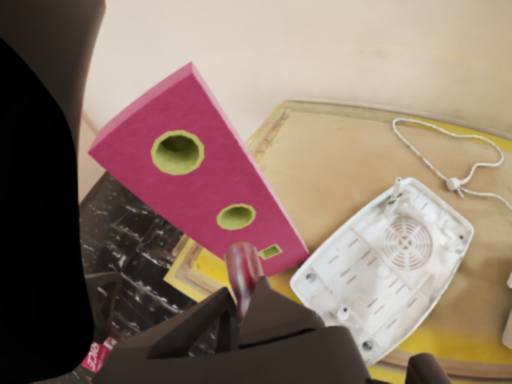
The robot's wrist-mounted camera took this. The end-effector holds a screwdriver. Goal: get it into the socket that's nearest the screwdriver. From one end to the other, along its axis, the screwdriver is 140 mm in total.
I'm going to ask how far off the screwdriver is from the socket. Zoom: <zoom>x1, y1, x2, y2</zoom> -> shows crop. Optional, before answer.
<zoom>150, 90, 370, 310</zoom>
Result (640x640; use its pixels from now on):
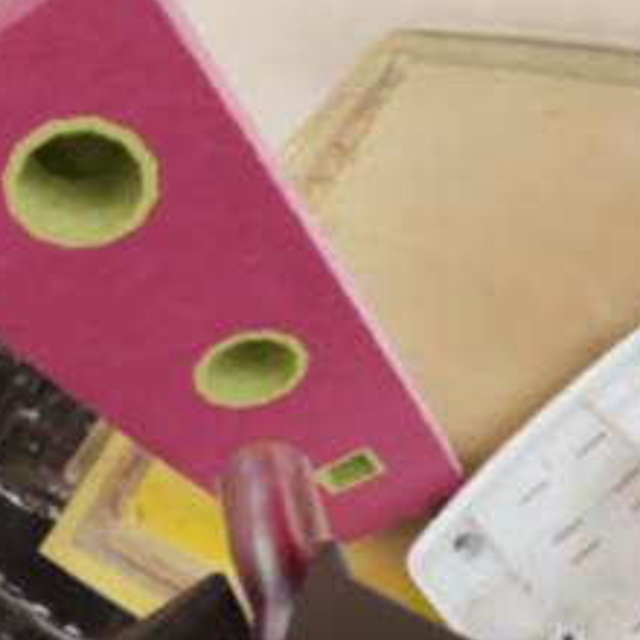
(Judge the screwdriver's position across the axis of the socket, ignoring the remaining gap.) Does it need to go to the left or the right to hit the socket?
right
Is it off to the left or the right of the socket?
left
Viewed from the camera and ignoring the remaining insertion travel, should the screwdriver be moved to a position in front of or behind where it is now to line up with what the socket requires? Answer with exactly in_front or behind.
behind
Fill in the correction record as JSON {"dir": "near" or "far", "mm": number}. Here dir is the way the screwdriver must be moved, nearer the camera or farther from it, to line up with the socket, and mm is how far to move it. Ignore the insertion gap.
{"dir": "far", "mm": 17.9}
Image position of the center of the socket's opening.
(251, 371)
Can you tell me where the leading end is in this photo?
(259, 455)
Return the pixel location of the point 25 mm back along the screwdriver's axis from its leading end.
(283, 563)
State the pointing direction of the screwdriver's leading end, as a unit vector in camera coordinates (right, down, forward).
[-0.22, -0.75, 0.62]
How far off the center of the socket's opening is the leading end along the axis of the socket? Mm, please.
37.6 mm
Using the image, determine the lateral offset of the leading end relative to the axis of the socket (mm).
18.2 mm
